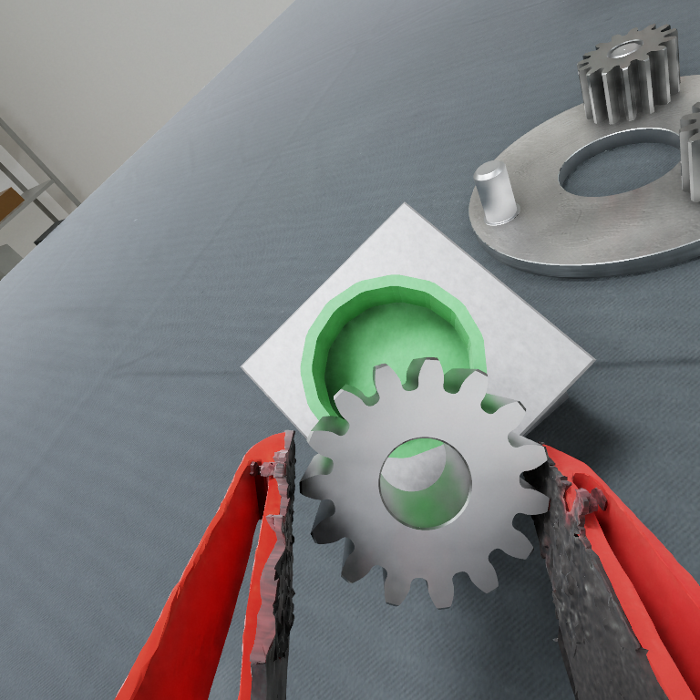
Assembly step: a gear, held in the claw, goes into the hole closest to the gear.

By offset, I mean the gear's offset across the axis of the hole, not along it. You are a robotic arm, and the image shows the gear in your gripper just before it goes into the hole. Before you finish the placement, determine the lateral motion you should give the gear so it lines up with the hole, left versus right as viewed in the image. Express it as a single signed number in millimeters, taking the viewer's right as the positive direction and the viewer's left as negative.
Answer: -6.3 mm

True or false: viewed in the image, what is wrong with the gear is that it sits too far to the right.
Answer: True

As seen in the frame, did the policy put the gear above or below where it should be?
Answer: Below

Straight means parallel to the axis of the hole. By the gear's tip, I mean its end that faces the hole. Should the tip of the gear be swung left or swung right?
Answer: It should be swung right.

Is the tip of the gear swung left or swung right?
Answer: It's swung left.

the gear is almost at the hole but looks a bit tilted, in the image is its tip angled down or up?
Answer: its tip is angled up.

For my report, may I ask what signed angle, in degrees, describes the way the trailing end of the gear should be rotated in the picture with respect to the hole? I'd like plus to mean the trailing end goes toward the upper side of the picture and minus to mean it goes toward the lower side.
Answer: +10°

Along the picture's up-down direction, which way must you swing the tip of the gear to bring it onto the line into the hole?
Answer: Downward
